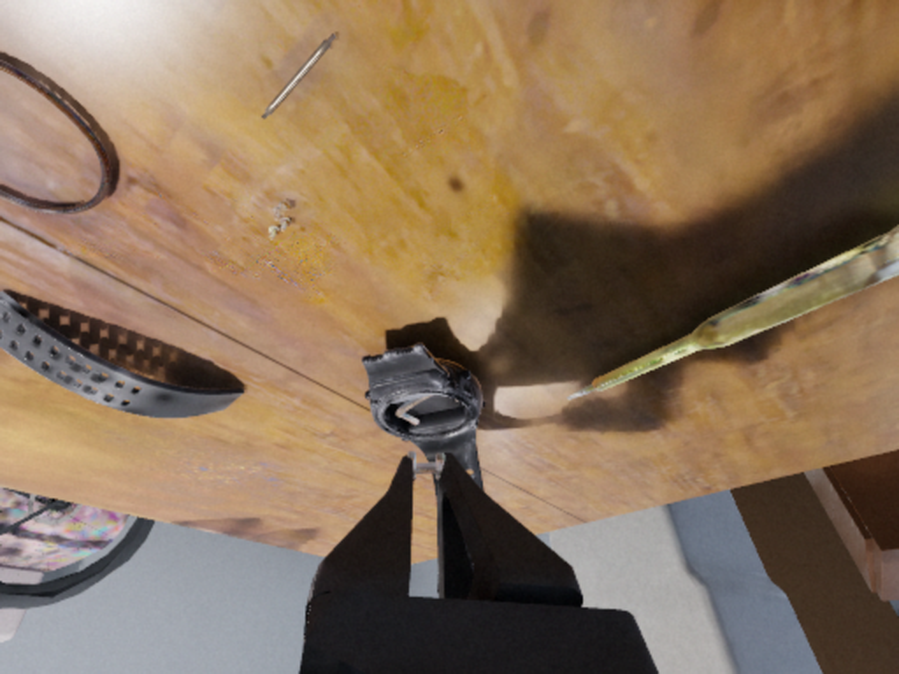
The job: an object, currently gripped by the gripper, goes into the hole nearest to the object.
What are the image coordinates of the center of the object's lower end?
(426, 462)
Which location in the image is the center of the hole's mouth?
(426, 416)
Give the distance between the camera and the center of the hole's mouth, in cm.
18.9 cm
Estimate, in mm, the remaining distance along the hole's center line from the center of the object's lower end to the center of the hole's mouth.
20.9 mm
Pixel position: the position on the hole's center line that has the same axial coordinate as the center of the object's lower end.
(426, 464)
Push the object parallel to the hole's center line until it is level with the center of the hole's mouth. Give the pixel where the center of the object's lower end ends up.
(426, 414)
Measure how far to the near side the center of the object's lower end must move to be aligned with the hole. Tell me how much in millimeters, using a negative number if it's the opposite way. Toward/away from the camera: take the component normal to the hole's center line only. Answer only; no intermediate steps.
-1.9
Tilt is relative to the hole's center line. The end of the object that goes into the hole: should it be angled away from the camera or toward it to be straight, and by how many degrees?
Toward the camera, 15°
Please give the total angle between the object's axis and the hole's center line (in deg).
15°
